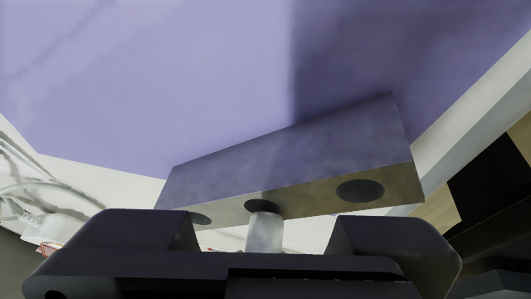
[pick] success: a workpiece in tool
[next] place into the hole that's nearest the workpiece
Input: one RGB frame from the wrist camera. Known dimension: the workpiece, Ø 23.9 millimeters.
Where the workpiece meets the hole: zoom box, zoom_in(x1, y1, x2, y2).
zoom_in(220, 180, 320, 280)
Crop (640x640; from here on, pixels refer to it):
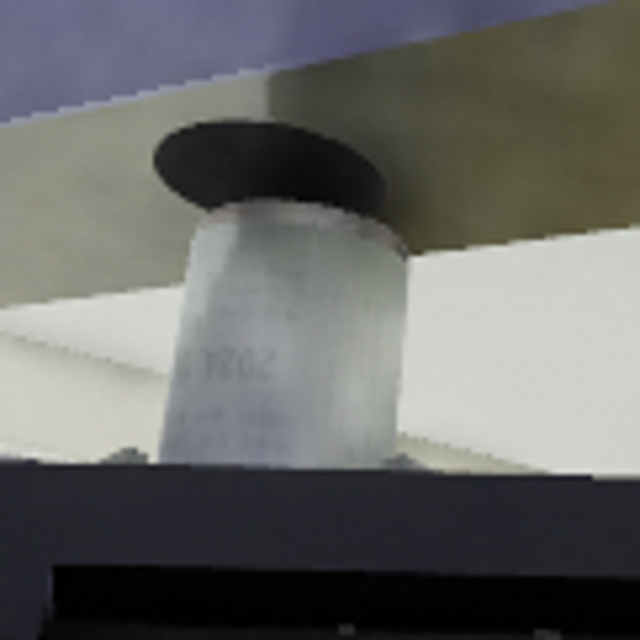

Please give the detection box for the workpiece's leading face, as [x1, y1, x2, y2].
[199, 194, 410, 266]

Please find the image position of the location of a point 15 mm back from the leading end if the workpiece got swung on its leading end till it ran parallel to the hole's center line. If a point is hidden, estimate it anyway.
(284, 369)

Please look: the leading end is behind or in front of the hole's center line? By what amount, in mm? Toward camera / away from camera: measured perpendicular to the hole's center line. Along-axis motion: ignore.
8 mm behind

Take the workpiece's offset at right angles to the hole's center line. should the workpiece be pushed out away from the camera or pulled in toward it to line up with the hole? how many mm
pulled in toward the camera, 8 mm

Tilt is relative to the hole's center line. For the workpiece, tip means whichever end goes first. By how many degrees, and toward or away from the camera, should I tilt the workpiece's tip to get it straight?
6 degrees, away from the camera.

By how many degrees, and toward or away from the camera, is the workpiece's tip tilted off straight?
6 degrees, toward the camera.

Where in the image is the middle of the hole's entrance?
(268, 177)

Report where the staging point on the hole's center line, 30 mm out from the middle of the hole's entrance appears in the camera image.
(221, 472)

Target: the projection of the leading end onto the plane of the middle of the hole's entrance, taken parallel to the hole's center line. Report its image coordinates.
(306, 216)

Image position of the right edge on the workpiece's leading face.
(409, 248)

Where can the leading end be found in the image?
(304, 232)

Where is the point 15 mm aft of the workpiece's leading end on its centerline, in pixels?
(286, 374)

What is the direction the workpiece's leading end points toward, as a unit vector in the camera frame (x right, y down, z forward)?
[0.13, -0.83, 0.54]

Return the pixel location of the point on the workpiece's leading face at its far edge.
(298, 263)
